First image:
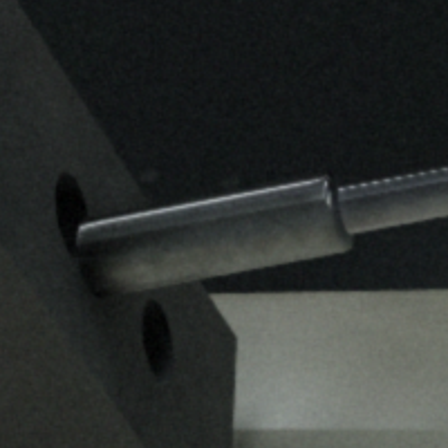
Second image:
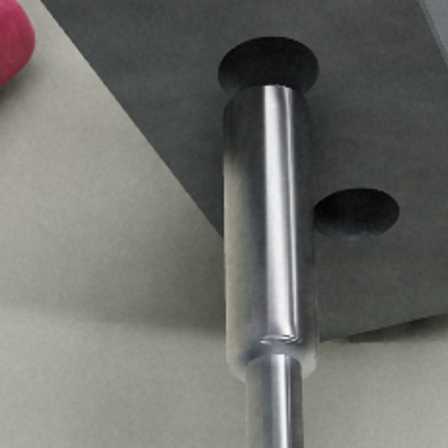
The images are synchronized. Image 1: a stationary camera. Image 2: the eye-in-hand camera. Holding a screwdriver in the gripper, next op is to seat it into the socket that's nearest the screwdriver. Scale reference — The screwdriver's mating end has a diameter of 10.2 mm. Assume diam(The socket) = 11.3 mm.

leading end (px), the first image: (90, 258)
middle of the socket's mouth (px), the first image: (72, 216)
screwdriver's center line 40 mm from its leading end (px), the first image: (395, 200)
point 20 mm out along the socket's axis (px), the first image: (224, 188)
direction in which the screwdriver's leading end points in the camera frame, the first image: [-0.94, 0.18, 0.28]
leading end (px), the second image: (266, 111)
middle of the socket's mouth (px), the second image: (268, 72)
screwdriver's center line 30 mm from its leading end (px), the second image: (272, 339)
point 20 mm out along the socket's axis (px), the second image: (269, 226)
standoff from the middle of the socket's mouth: 0.2 mm
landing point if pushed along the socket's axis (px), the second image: (266, 110)
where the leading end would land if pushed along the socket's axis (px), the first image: (88, 258)
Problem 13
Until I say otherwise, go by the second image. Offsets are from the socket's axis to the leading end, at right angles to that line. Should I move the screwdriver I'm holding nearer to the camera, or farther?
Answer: I should move it nearer.
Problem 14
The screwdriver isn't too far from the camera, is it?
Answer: Yes, it is.
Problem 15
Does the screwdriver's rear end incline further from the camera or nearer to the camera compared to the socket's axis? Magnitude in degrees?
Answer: 0°
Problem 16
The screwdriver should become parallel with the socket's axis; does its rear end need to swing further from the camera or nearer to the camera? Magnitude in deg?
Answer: 0°
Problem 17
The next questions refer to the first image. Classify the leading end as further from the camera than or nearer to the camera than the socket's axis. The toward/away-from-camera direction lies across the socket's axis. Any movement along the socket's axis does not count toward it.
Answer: further
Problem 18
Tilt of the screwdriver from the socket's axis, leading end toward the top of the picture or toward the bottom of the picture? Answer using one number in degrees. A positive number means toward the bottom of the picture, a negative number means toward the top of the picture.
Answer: 1
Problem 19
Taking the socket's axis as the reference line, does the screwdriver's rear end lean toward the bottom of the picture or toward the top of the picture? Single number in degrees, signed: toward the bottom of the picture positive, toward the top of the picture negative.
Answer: -1
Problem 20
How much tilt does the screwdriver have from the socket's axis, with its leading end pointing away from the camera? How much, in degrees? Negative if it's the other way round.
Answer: -1
